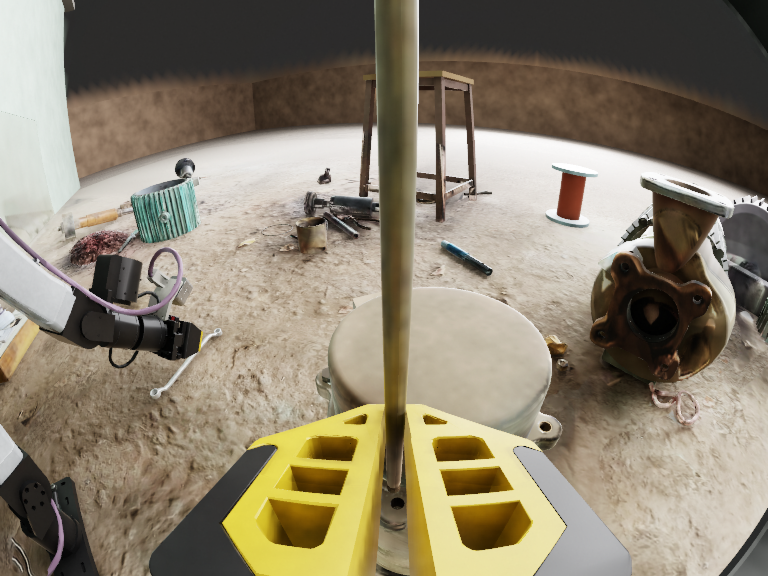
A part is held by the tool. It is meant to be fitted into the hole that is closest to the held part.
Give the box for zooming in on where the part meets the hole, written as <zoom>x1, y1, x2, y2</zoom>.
<zoom>340, 460, 440, 560</zoom>
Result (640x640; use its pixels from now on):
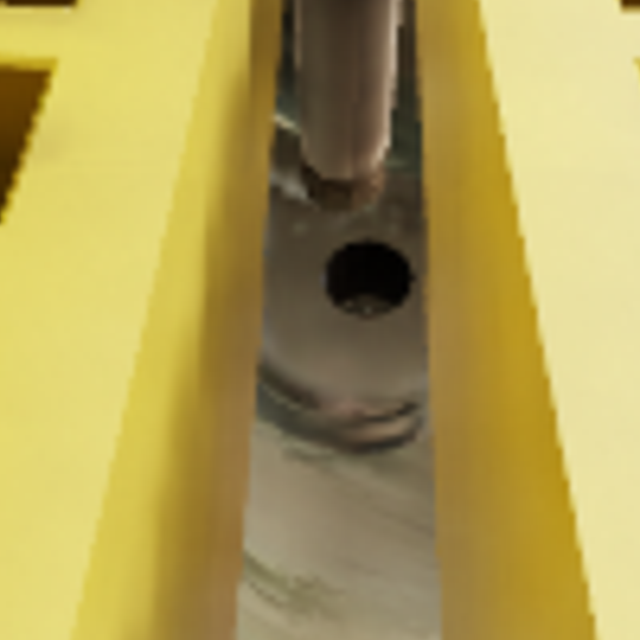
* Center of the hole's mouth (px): (367, 278)
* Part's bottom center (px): (343, 178)
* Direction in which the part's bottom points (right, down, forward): [0.02, 0.78, 0.62]
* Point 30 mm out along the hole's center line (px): (374, 66)
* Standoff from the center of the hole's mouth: 8.2 mm
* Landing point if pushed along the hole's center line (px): (342, 230)
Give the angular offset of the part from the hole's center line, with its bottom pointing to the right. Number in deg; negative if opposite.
0
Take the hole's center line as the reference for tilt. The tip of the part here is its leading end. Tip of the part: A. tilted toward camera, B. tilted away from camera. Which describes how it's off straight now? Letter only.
B
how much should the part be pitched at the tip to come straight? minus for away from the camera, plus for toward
+8°
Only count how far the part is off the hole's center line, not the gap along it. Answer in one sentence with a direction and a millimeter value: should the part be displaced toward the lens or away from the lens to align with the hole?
It should be displaced 3.7 mm toward the lens.
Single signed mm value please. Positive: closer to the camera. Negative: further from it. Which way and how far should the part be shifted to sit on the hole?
3.7
